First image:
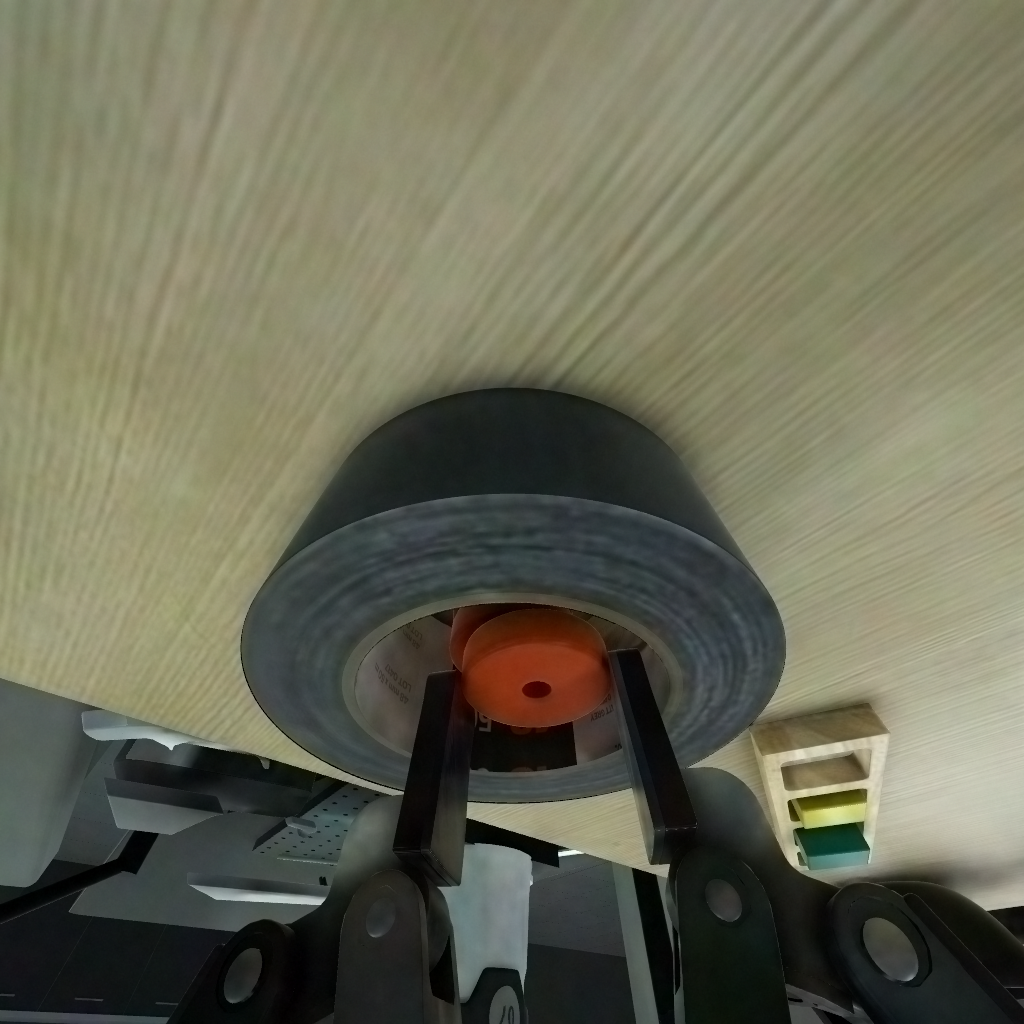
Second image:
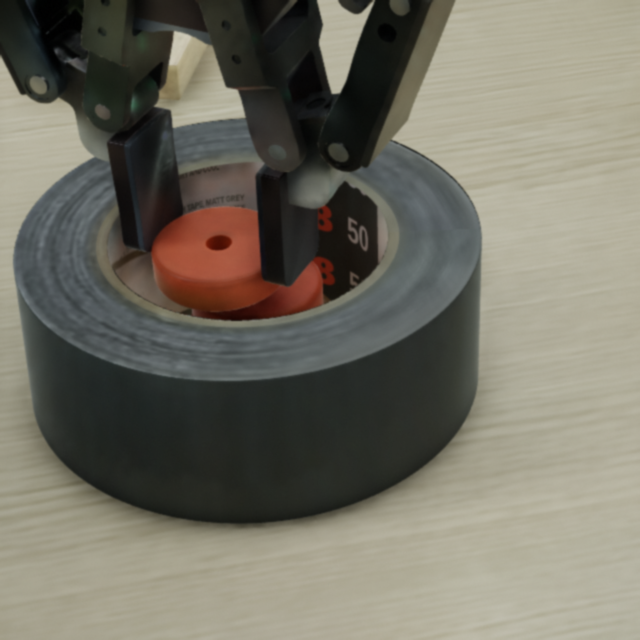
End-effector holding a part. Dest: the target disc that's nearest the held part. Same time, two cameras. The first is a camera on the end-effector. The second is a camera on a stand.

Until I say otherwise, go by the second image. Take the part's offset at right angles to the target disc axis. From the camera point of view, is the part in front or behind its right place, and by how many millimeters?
In front, 3 mm

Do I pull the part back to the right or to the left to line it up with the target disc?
right

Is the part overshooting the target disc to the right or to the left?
left

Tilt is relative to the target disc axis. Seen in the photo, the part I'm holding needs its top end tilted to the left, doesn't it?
No
